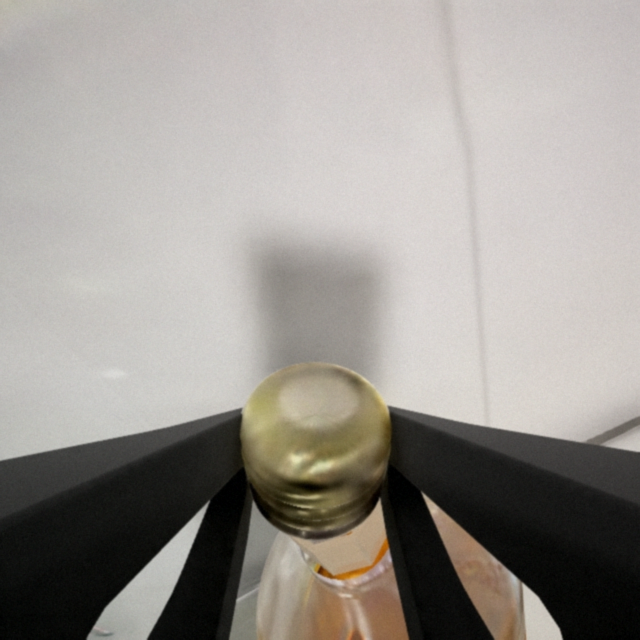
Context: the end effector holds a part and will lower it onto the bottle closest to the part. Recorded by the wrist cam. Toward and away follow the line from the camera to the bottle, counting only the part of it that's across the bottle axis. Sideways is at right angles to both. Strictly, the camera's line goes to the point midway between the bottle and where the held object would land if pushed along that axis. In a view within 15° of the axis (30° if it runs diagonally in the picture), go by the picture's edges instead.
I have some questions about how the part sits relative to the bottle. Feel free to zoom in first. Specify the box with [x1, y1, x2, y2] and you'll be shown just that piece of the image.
[160, 340, 430, 610]
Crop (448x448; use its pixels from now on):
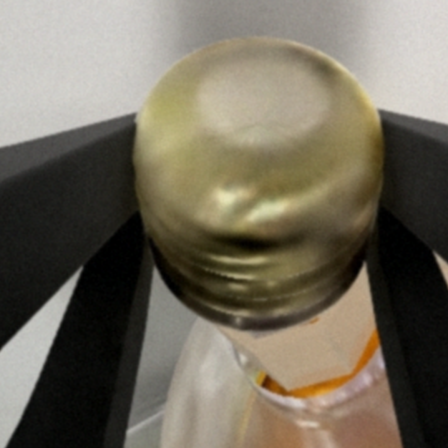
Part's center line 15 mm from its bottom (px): (262, 144)
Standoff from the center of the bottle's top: 7.7 mm
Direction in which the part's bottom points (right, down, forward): [-0.03, 0.76, 0.65]
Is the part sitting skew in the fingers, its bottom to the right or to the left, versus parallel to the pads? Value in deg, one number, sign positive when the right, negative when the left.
-1
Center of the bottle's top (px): (275, 255)
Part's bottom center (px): (259, 210)
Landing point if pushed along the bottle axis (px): (277, 238)
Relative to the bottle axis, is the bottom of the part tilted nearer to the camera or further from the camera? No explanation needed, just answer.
Further
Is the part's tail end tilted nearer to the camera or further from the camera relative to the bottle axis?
Nearer
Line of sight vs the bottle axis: 30 deg
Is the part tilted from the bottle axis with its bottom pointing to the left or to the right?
Left
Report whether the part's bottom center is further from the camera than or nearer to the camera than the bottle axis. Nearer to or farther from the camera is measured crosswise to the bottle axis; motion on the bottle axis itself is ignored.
Further
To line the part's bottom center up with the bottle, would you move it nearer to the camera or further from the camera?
Nearer
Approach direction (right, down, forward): [0.31, 0.73, 0.60]
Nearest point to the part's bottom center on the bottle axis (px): (257, 227)
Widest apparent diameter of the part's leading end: 225 px
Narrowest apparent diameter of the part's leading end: 214 px
